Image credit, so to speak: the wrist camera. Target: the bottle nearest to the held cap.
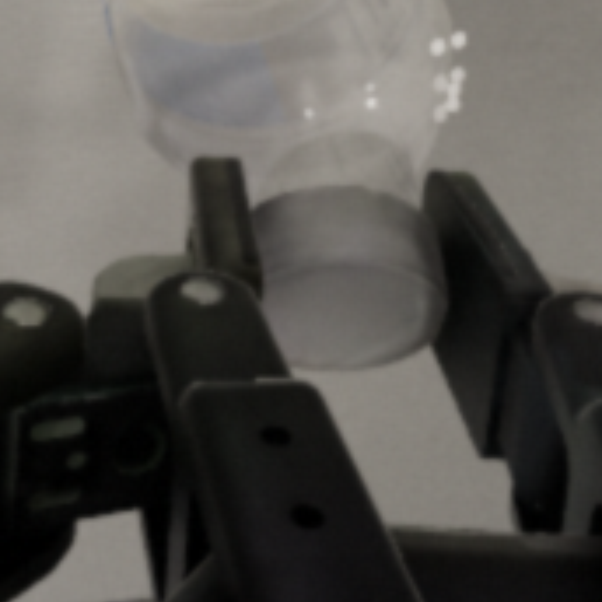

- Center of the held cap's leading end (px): (330, 244)
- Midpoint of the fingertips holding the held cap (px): (325, 225)
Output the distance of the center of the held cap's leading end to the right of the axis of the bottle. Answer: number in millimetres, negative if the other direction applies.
-3.2
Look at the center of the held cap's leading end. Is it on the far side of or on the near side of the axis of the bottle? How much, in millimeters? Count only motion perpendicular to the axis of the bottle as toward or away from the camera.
5.3 mm to the near side
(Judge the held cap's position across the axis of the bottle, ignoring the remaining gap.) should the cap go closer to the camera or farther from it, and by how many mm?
farther from the camera, 5.3 mm
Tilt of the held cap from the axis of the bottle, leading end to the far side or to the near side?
Near side
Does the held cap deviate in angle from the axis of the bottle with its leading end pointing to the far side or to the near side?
Near side
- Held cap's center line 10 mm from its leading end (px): (337, 308)
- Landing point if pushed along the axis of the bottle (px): (321, 218)
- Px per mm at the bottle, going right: 6.8
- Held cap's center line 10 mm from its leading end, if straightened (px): (348, 297)
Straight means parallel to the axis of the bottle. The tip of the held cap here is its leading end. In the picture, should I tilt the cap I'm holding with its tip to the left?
Yes
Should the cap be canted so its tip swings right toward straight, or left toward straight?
Left
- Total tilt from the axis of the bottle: 15°
